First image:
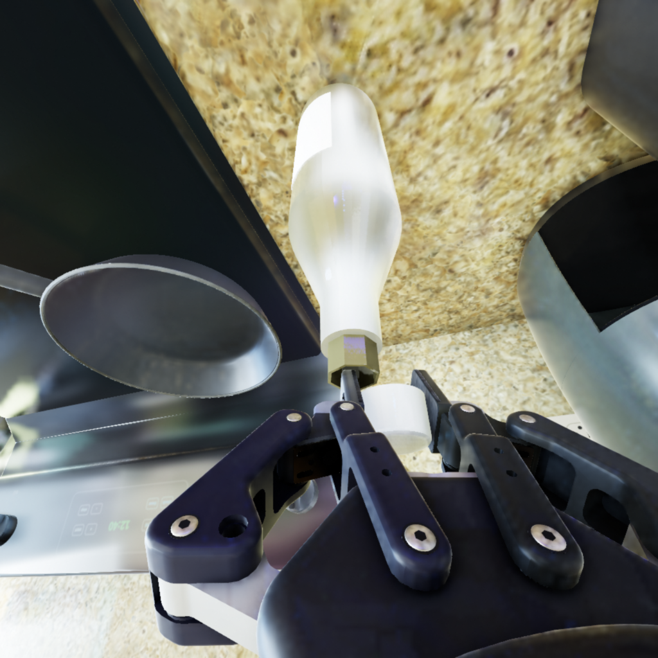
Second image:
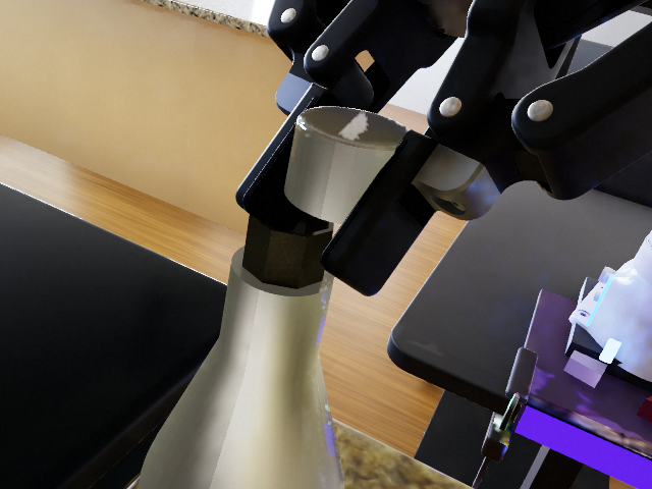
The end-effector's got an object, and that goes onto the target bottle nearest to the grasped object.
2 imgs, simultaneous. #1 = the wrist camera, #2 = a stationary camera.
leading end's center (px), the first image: (389, 400)
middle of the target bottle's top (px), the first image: (353, 378)
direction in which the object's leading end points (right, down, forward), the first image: [-0.01, -0.80, 0.61]
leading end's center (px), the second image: (342, 198)
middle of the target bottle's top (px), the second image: (293, 214)
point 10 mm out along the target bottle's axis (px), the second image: (298, 182)
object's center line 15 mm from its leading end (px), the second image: (354, 143)
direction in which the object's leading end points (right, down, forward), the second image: [-0.18, 0.86, 0.48]
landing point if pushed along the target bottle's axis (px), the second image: (333, 238)
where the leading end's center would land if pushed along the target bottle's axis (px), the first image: (386, 376)
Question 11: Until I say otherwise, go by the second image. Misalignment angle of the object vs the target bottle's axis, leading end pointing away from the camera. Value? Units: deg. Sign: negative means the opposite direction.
1
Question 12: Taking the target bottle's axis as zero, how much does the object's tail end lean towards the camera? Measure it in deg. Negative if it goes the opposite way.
1
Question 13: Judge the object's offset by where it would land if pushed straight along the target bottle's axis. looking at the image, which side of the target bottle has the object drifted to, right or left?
right
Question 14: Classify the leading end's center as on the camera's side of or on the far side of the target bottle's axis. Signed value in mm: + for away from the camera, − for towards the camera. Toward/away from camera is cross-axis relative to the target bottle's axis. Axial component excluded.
-9
